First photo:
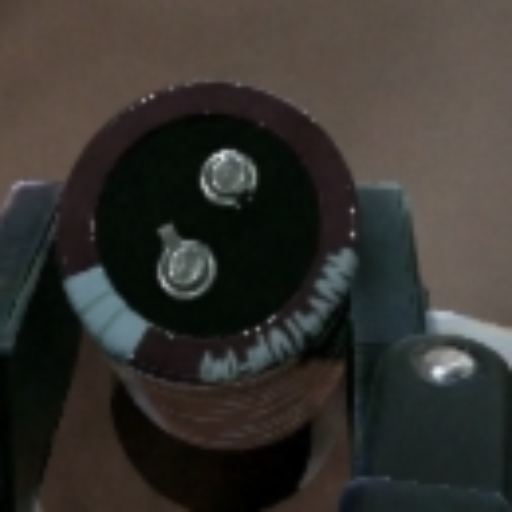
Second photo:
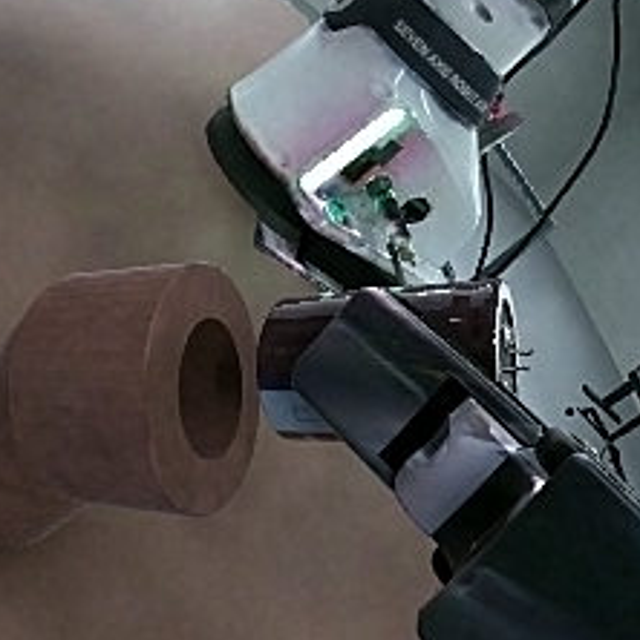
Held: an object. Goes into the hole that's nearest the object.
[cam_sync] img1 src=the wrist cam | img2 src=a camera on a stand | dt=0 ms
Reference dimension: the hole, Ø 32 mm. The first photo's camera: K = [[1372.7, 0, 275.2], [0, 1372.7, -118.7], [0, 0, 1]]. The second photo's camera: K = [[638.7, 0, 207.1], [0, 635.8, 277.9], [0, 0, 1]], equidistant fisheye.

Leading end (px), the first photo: [232, 323]
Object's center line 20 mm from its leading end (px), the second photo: [381, 366]

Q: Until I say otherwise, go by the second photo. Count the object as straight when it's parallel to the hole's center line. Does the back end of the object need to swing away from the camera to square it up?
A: Yes

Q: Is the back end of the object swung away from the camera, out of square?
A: No
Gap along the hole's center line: 18.3 mm
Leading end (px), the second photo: [290, 368]
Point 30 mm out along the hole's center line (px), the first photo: [250, 336]
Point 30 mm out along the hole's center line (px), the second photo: [346, 388]
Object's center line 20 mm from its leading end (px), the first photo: [223, 284]
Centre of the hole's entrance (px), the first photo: [227, 388]
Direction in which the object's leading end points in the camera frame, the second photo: [-0.82, 0.09, 0.57]

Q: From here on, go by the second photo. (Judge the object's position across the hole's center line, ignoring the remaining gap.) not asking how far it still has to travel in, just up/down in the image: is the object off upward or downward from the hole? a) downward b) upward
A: b

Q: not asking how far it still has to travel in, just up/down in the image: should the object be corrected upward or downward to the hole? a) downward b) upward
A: a
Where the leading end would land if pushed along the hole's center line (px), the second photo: [212, 370]
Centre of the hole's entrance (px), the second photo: [213, 389]
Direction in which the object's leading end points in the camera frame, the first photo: [0.03, 0.50, 0.86]
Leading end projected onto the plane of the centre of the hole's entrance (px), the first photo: [220, 356]

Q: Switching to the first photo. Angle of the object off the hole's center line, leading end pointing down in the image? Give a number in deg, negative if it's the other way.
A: -1

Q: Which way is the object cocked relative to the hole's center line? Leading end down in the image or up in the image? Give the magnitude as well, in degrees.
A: 1 degree up
